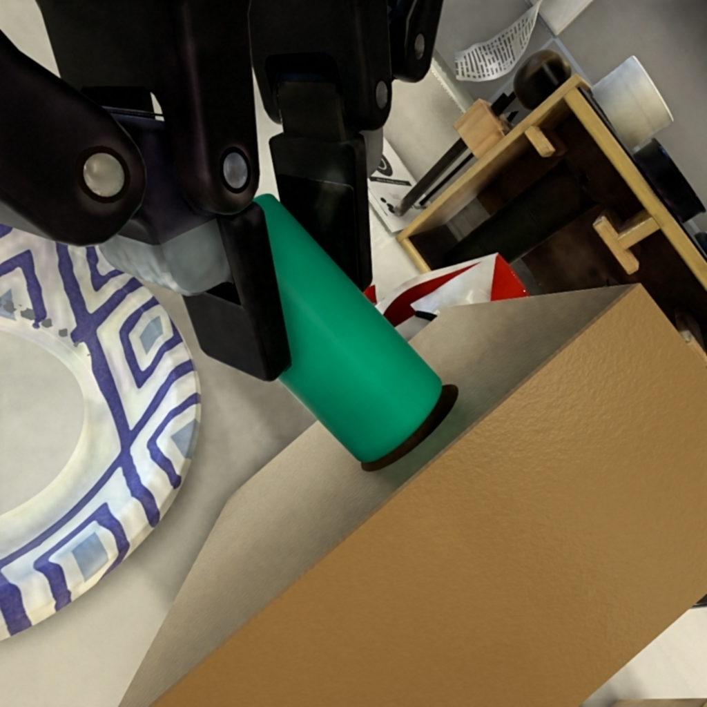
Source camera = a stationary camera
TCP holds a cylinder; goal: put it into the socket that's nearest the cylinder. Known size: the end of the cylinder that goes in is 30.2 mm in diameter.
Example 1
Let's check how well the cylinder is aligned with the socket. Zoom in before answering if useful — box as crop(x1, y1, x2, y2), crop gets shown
crop(230, 250, 520, 540)
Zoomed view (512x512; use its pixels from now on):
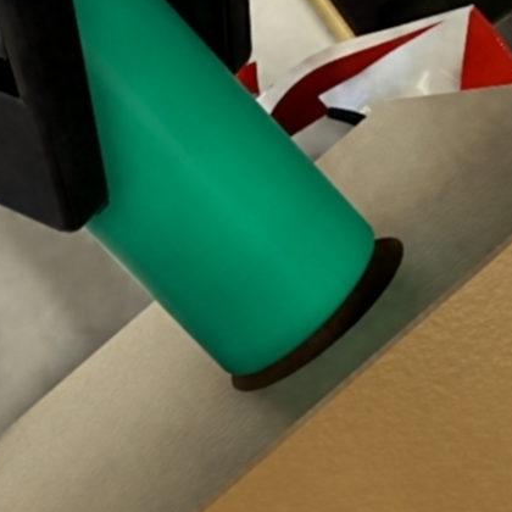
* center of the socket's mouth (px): (314, 310)
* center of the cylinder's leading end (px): (298, 298)
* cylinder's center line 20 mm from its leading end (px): (203, 200)
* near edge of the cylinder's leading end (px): (323, 326)
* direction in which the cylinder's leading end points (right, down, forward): [0.69, 0.71, 0.15]
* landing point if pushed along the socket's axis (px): (308, 310)
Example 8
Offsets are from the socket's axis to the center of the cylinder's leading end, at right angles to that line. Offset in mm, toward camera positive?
-2.1 mm
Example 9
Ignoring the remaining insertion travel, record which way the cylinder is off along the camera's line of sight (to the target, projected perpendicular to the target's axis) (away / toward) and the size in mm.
Away, 2.1 mm
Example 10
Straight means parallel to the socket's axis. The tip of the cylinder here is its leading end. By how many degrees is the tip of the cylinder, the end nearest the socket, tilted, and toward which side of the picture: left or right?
3° to the right
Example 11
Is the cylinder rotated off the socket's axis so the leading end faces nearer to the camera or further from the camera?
further
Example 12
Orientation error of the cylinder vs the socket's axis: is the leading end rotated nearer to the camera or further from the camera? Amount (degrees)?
3 degrees further
